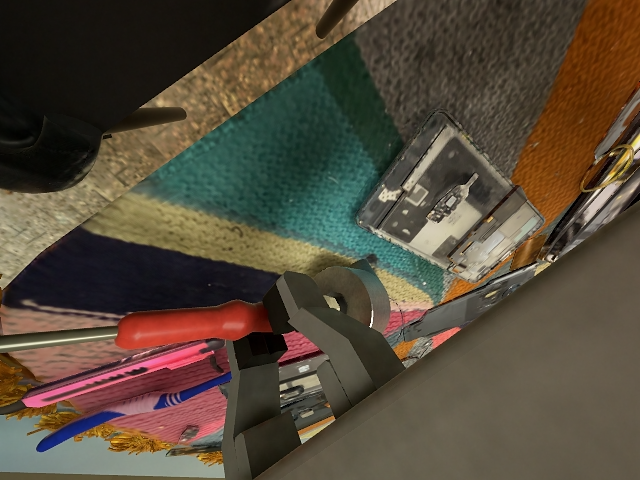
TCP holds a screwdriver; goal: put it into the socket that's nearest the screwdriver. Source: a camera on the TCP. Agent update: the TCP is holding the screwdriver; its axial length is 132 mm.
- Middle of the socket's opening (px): (334, 307)
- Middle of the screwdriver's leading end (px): (328, 309)
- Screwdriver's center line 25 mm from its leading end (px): (300, 312)
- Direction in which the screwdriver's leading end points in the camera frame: [0.58, 0.20, 0.79]
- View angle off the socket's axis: 35°
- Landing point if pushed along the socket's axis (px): (334, 308)

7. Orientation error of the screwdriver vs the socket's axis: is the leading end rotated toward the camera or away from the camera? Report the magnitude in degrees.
3° away
